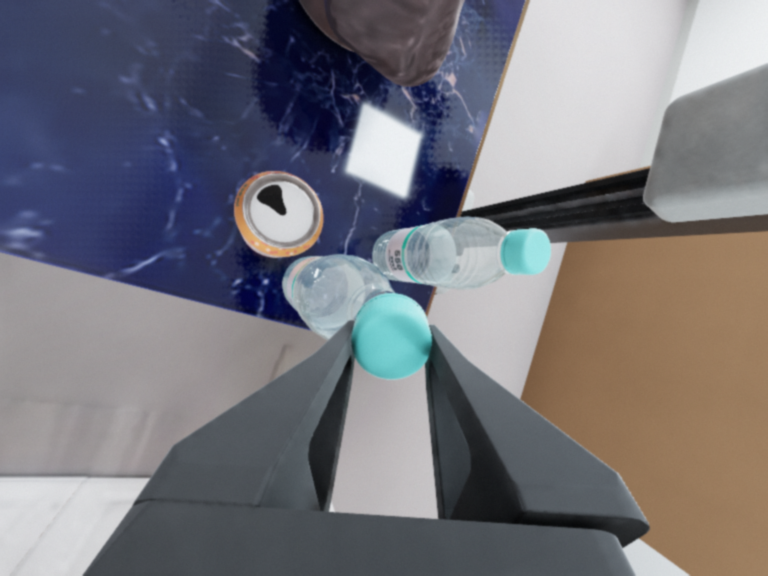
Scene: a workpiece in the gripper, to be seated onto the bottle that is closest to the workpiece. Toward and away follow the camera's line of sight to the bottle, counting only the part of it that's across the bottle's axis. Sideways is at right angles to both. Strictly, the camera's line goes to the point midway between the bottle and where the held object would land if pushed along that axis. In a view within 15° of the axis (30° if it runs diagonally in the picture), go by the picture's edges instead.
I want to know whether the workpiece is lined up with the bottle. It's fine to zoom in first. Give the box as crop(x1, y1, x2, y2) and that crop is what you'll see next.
crop(310, 250, 470, 410)
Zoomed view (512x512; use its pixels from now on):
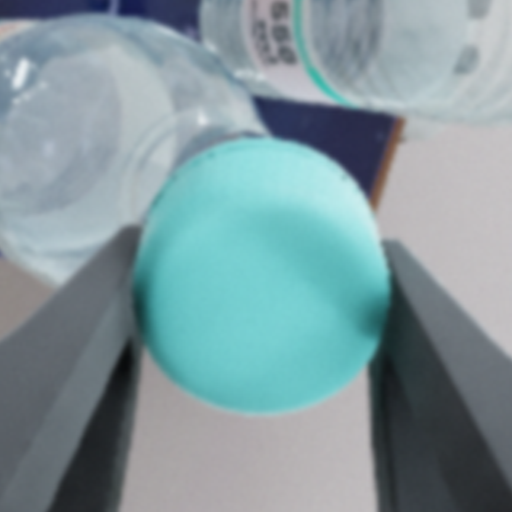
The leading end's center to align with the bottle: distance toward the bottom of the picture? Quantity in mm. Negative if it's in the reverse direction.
-4
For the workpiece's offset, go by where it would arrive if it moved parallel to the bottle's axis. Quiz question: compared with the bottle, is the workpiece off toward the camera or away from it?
Toward it
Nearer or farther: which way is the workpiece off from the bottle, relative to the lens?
Nearer
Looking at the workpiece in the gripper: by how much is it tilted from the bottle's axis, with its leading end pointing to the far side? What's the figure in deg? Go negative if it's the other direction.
19
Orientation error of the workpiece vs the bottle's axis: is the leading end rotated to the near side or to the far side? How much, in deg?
far side, 19°
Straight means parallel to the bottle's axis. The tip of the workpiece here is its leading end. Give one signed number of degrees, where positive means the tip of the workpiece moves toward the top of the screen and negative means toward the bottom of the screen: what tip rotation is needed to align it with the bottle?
-21
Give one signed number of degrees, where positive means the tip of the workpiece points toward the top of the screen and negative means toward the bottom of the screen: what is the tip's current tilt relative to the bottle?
21
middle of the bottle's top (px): (208, 197)
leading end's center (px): (259, 249)
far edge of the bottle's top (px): (281, 231)
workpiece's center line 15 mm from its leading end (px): (260, 303)
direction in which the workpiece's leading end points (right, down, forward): [0.02, -0.28, 0.96]
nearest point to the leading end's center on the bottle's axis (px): (310, 240)
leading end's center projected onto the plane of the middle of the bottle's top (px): (166, 202)
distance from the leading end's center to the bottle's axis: 8 mm
